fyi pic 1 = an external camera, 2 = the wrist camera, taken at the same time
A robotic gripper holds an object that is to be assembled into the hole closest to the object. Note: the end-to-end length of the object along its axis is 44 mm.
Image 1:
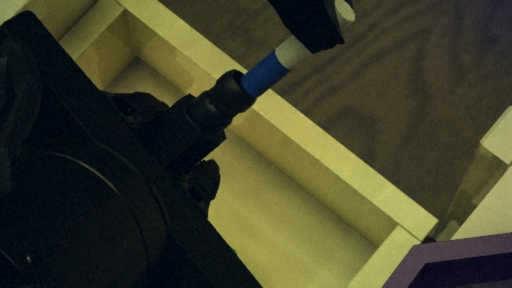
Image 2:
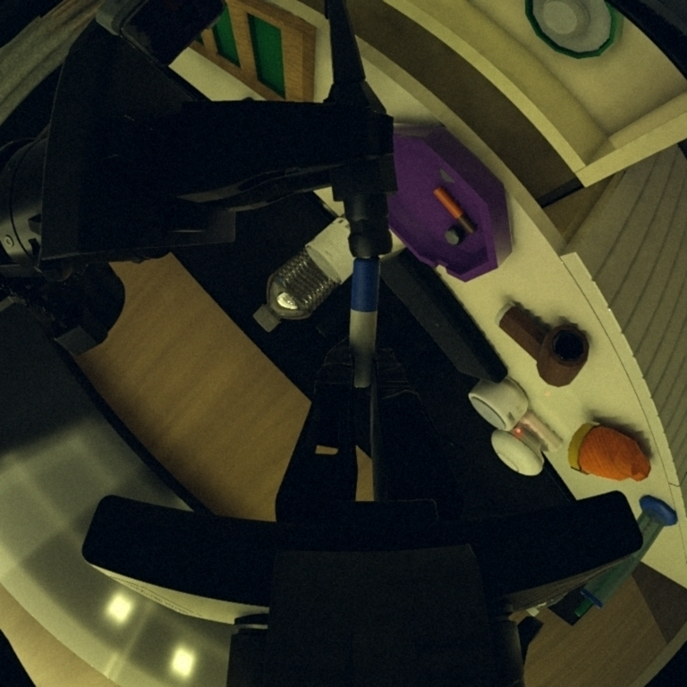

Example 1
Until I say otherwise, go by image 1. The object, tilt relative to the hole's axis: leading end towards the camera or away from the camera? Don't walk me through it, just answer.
away
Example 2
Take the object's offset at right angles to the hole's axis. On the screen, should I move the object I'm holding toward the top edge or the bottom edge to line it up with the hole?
top
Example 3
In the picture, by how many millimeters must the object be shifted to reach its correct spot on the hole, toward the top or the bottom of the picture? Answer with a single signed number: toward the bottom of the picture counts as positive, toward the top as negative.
-1.8 mm
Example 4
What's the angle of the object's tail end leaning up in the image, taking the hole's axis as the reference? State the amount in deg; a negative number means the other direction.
-1
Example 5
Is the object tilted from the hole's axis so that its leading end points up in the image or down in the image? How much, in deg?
up, 1°
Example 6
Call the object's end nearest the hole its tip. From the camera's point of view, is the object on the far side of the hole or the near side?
The near side
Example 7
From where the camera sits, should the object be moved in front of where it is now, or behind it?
behind
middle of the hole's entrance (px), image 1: [244, 84]
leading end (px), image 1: [249, 87]
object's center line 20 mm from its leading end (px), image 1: [291, 53]
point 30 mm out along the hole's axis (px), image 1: [312, 26]
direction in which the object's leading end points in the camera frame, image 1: [-0.67, 0.52, 0.52]
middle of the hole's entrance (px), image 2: [372, 254]
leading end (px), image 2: [366, 258]
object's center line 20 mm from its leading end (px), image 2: [363, 317]
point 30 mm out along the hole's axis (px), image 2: [382, 343]
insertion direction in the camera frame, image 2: [-0.13, -0.94, -0.30]
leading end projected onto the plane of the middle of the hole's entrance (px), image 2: [366, 255]
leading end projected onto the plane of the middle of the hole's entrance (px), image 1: [247, 89]
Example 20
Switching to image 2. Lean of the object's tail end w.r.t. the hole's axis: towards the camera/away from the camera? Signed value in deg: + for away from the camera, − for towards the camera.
0
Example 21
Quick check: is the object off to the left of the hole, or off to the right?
It's off to the left.
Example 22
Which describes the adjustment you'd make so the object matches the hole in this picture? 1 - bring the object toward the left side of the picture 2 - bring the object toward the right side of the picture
2
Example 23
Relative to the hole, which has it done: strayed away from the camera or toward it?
away
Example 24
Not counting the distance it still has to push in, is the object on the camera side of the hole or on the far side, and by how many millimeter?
On the far side, 1.7 mm.
